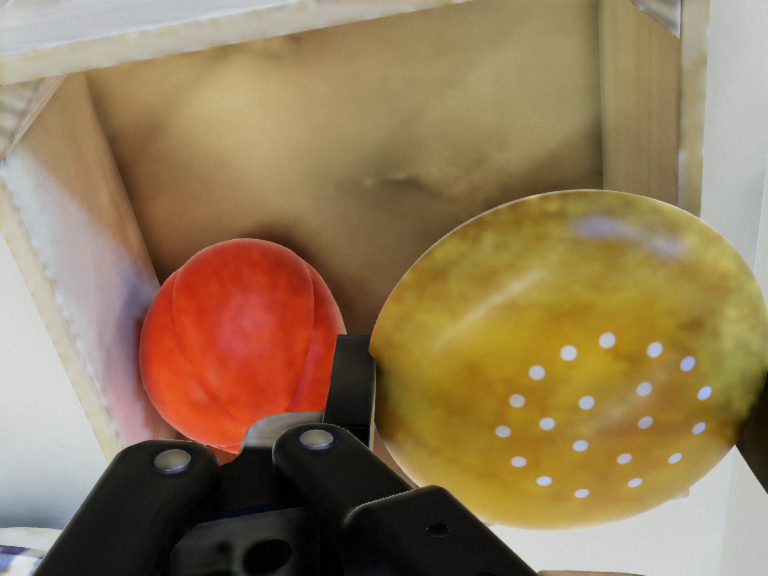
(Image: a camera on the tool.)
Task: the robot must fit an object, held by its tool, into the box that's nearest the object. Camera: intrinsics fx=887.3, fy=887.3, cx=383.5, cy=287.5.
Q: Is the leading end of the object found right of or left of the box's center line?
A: right
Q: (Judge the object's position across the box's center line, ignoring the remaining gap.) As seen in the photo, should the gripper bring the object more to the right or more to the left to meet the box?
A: It should bring it more to the left.
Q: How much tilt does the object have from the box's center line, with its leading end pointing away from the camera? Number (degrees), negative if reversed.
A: +2
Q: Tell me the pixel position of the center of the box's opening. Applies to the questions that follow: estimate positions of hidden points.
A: (376, 321)
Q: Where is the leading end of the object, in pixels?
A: (560, 359)
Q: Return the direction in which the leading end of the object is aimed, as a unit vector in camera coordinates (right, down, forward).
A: [-0.02, -0.52, 0.85]
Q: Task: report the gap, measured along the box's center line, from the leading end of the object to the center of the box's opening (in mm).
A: 20.0 mm
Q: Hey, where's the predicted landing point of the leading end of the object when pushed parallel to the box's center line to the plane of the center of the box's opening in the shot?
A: (540, 300)
